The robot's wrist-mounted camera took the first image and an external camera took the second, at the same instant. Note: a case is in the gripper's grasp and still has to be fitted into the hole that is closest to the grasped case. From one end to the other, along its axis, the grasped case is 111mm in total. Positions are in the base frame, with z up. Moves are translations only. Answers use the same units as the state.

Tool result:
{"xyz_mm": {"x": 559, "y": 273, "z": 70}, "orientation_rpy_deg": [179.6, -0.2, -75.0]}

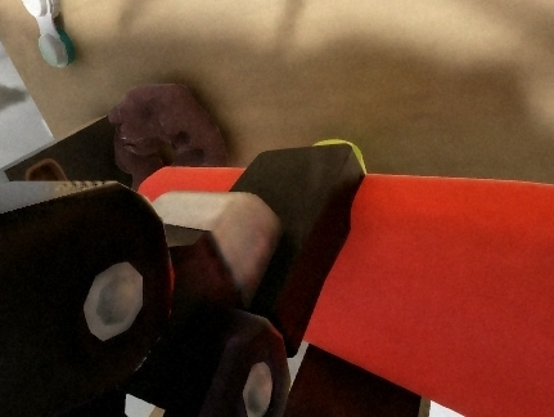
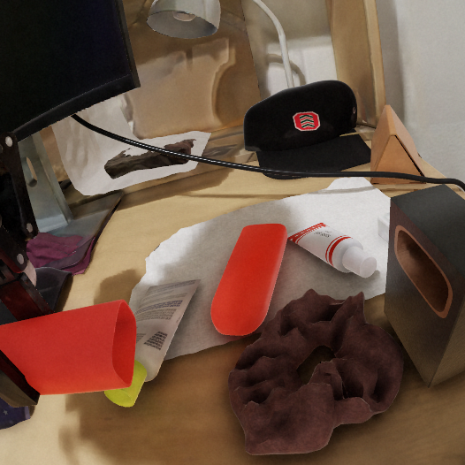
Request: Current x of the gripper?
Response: 559 mm
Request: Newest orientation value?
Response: [179.6, -0.2, -75.0]
